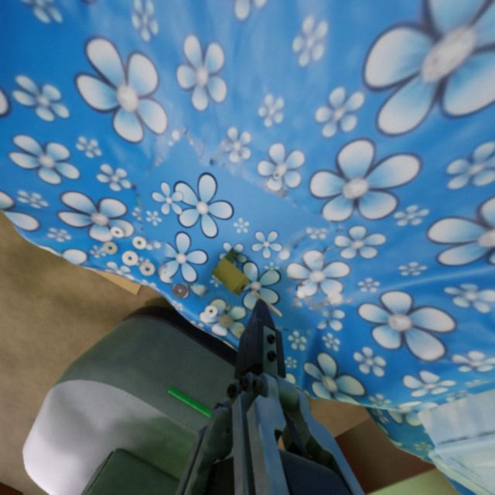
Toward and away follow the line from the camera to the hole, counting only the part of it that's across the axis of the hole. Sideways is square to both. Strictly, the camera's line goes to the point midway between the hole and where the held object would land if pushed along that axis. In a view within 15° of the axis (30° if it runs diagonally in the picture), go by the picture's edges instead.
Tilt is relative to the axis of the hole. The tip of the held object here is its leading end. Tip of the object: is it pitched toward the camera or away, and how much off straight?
Toward, 16°
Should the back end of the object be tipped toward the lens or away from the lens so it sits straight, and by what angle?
Toward the lens, 16°
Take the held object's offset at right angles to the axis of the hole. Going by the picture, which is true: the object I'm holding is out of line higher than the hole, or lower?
higher
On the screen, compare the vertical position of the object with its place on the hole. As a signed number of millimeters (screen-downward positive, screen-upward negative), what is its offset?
-1.7 mm
